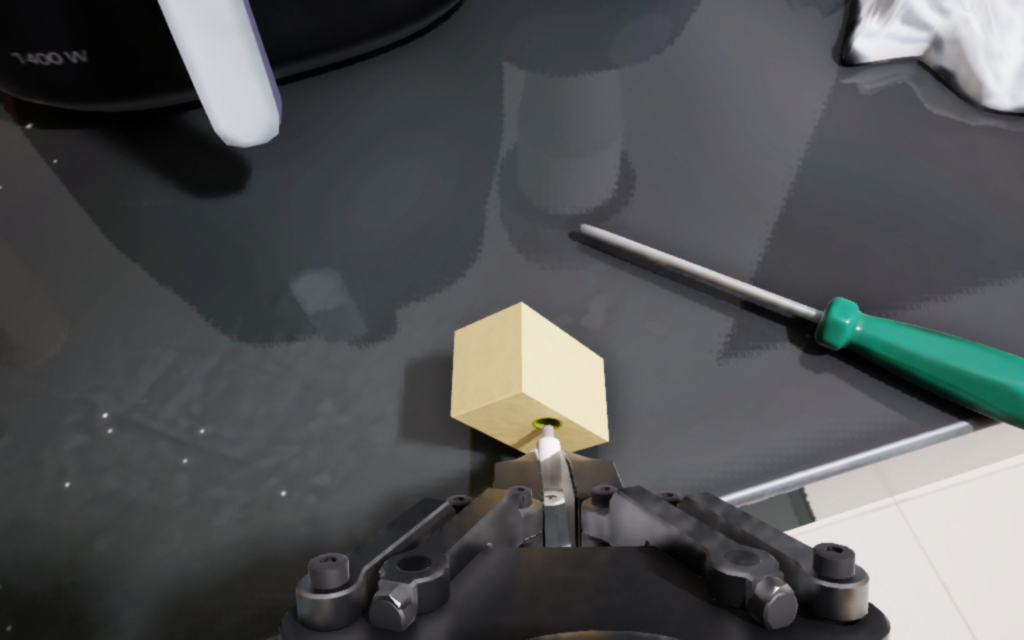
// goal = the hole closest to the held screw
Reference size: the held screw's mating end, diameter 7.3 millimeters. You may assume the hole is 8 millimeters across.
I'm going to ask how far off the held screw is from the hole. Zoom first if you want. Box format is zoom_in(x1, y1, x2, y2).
zoom_in(440, 390, 580, 530)
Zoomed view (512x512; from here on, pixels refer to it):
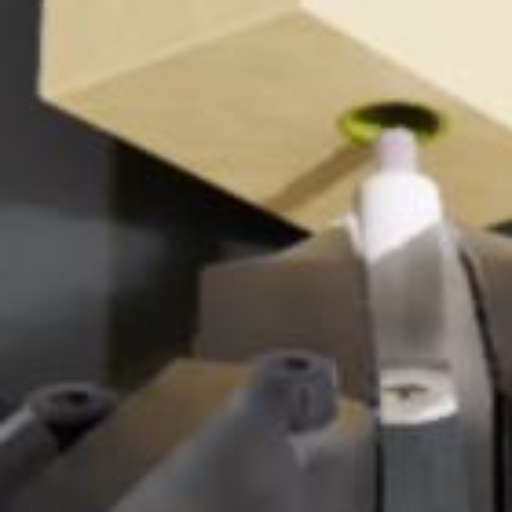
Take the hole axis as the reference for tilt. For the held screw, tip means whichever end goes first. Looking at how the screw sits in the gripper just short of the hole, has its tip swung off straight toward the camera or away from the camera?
Its tip has swung 3° away from the camera.
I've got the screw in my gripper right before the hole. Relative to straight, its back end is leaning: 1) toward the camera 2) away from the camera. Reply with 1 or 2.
1
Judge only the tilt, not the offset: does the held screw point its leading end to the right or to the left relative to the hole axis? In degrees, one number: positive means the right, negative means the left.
-1
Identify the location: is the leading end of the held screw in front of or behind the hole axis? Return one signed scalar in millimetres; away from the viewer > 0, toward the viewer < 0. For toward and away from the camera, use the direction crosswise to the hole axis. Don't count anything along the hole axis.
+1
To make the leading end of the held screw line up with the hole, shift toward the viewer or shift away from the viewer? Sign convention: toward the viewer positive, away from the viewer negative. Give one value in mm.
+1
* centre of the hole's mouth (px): (393, 123)
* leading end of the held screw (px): (392, 134)
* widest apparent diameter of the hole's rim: 96 px
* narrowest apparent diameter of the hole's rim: 40 px
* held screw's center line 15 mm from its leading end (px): (400, 299)
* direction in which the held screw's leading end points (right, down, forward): [-0.01, -0.81, 0.58]
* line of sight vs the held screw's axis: 62°
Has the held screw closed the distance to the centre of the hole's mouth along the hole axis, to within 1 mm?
yes
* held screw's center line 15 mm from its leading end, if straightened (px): (397, 303)
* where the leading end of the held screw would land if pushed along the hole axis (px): (392, 127)
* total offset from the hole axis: 1 mm
